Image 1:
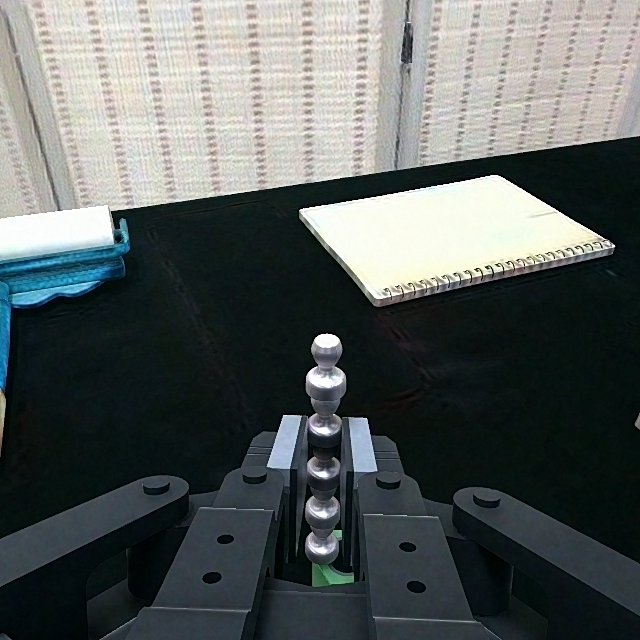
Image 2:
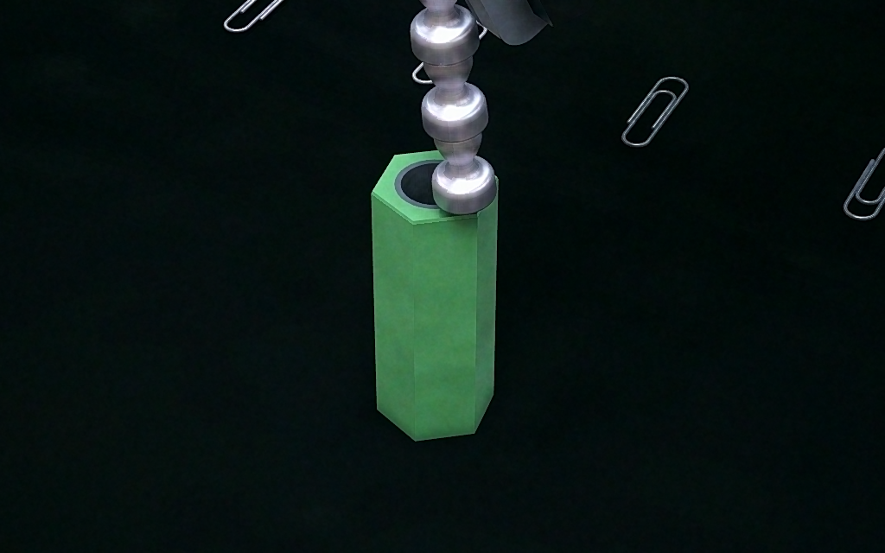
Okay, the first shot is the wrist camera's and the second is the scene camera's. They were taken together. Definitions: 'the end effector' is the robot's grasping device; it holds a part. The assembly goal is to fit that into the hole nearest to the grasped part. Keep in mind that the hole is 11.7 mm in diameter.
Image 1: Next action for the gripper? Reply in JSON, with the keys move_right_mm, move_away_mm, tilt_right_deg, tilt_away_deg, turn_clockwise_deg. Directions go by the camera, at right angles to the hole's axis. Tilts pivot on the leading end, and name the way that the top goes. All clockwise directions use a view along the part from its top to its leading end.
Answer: {"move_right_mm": 8.0, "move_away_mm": 0.5, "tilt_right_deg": 0, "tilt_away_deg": -7, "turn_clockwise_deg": 0}
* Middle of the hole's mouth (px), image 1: (346, 555)
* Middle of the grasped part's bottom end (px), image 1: (321, 551)
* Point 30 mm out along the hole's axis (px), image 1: (350, 498)
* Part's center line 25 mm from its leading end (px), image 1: (323, 494)
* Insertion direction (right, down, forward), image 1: [-0.01, 0.81, 0.59]
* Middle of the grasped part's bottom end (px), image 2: (465, 194)
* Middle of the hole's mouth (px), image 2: (435, 183)
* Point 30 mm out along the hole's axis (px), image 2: (434, 36)
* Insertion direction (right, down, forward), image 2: [0.00, 0.77, 0.64]
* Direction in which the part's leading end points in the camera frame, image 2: [0.10, 0.71, 0.69]
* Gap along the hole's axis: 2.5 mm
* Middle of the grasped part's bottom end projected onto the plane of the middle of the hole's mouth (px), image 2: (465, 206)
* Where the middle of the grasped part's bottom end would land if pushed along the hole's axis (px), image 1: (321, 555)
